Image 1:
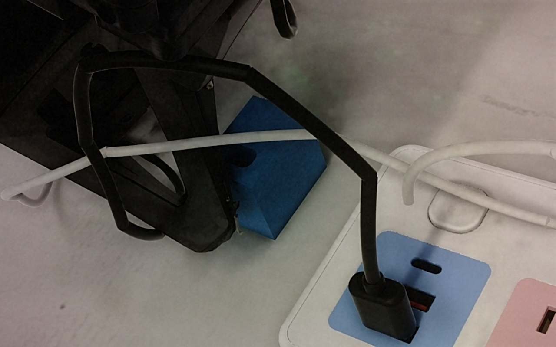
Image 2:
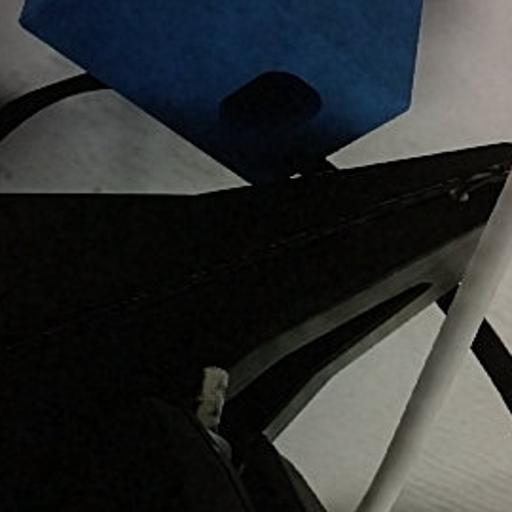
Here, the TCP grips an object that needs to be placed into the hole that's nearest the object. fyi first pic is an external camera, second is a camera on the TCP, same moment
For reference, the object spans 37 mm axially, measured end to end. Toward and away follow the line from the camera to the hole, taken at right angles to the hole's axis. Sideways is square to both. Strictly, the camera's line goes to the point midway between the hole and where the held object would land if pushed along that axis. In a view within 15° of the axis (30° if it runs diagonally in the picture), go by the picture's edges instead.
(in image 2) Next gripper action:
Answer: Shift the object 1.7 mm to the right and 2.0 mm nearer to the camera. Then guide it straight in.
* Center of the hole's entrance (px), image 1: (239, 155)
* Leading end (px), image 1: (201, 84)
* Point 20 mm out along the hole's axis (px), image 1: (220, 114)
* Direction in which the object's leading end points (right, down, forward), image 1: [0.26, 0.62, 0.74]
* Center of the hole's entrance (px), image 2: (269, 107)
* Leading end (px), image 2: (195, 381)
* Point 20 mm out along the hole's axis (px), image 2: (238, 263)
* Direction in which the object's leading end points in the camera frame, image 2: [0.17, -0.80, 0.57]
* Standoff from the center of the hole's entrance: 32.4 mm
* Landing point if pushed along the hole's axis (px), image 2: (250, 116)
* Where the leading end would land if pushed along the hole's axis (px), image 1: (233, 152)
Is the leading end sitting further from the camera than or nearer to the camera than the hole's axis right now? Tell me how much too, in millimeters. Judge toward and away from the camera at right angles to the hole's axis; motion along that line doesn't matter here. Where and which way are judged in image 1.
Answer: Further, 2.3 mm
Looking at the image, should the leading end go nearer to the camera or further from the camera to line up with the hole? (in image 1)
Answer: Nearer
